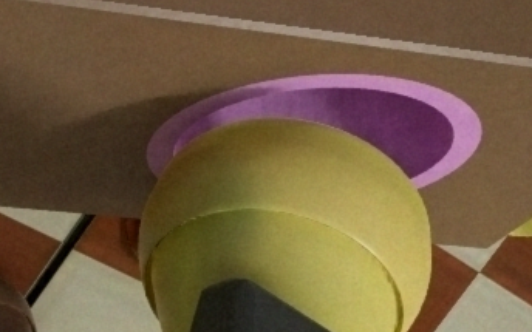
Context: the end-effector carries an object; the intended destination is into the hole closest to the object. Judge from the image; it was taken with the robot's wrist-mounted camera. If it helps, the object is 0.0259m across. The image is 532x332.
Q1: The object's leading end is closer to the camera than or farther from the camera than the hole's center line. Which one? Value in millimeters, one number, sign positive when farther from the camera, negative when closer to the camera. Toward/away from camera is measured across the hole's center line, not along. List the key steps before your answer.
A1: Leading end at [292, 215], hole at [312, 150]
Gap along the axis ≈ 8.3 mm
Pushed straight in, it lands at [287, 131]
Its miss has a component of 20.1 px closer to the camera
Scale that way ≈ 4.36 px/mm
Offset = 20.1 / 4.36 = 4.6 mm
Answer: -4.6

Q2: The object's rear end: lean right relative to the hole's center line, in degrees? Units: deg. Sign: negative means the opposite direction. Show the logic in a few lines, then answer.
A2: Leading end at [292, 215]
10 mm back along its center line: [273, 297]
If it were straight, that would be at [300, 320]
The difference has a component of 24.5 px left
At about 11.49 px/mm, that's 24.5 / 11.49 = 2.1 mm
Its rear end leans asin(2.1 / 10) = 12° that way, so its leading end points right
Answer: -12

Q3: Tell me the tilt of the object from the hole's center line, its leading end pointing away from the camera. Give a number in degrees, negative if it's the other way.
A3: 24
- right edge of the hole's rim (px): [453, 138]
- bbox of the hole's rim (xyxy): [174, 87, 454, 202]
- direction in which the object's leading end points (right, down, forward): [0.22, -0.74, 0.64]
